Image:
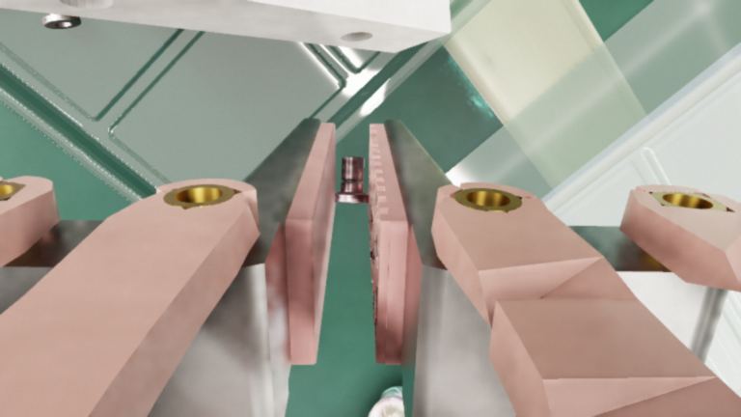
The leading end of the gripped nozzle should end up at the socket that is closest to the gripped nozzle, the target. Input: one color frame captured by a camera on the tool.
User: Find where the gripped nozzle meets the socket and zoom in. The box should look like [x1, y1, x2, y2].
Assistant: [200, 10, 480, 290]
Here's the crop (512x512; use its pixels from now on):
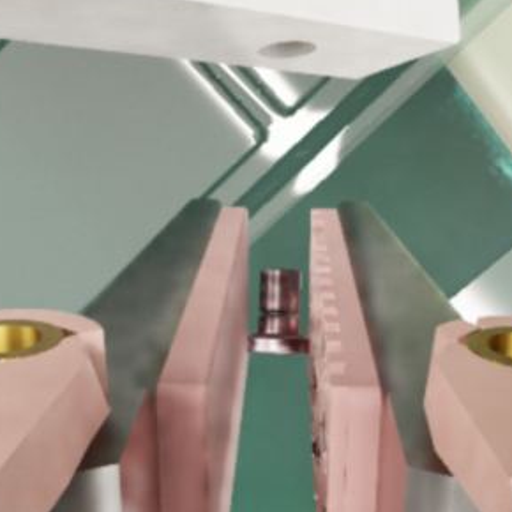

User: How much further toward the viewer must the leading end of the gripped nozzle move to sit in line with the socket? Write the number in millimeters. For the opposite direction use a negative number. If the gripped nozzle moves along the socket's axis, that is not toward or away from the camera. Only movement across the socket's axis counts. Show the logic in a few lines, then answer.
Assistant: Leading end at (280, 271), socket at (287, 49)
Gap along the axis ≈ 25.8 mm
Pushed straight in, it lands at (262, 59)
Its miss has a component of 7.4 px away from the viewer
Scale that way ≈ 2.23 px/mm
Offset = 7.4 / 2.23 = 3.3 mm
=> +3.3

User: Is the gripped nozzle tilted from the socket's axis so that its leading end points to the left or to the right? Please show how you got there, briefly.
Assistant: Leading end at (280, 271)
10 mm back along its center line: (278, 351)
If it were straight, that would be at (287, 350)
The difference has a component of 9.2 px to the left
At about 8.01 px/mm, that's 9.2 / 8.01 = 1.1 mm
Its tail end leans asin(1.1 / 10) = 6° that way, so its leading end points to the right
=> Right

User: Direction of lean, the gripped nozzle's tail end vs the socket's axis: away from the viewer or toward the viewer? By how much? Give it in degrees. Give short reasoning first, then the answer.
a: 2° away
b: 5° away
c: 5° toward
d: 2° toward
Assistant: If it were straight, the gripped nozzle would be seen about 89° from end-on
It's seen about 84° from end-on
Its tail end leans 89 - 84 = 5° toward the viewer, so its leading end points away from the viewer
=> c

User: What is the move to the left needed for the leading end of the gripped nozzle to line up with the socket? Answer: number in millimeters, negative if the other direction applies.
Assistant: -3.0

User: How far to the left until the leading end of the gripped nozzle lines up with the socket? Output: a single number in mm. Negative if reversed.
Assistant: -3.0

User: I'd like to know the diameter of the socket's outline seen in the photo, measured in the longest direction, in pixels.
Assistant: 60 px

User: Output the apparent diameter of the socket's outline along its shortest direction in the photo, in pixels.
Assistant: 16 px

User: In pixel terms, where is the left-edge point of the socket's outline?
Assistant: (257, 52)

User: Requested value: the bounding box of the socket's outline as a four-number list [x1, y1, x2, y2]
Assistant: [257, 41, 317, 58]

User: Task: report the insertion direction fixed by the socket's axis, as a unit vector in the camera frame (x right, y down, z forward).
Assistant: [-0.08, -0.99, -0.08]

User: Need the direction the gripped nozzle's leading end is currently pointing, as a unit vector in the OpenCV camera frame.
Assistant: [0.03, -1.00, 0.00]

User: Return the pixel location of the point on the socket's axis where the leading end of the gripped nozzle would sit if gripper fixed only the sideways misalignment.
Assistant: (305, 268)
